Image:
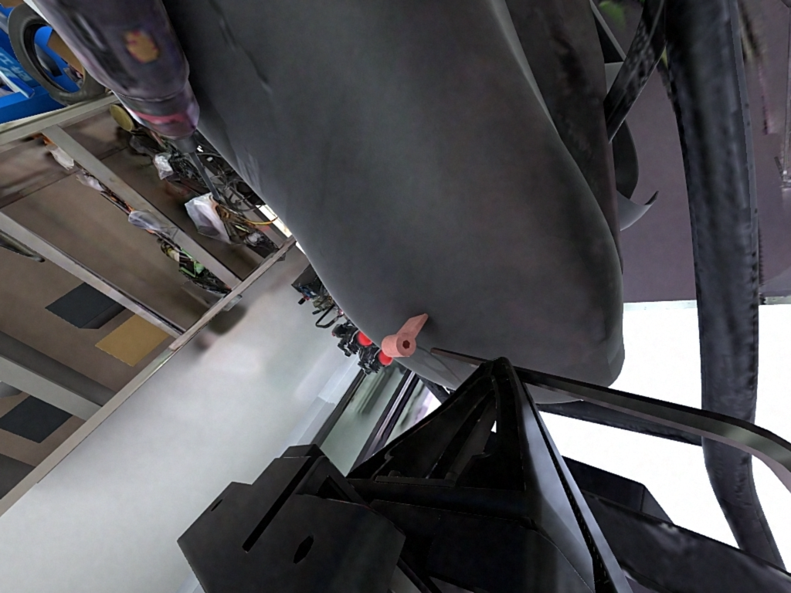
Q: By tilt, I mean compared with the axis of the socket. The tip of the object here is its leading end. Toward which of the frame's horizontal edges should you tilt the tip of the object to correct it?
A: Toward the bottom edge
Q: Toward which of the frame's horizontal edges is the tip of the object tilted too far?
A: Toward the top edge
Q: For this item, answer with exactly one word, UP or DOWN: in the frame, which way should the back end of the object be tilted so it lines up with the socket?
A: UP
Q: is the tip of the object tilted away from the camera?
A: yes
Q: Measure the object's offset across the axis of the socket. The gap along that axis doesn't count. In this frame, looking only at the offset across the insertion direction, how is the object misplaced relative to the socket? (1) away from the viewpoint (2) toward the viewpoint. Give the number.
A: 1
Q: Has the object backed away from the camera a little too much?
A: Yes
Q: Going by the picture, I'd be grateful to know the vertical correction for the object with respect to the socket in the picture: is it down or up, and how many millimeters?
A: Up, 5.9 mm
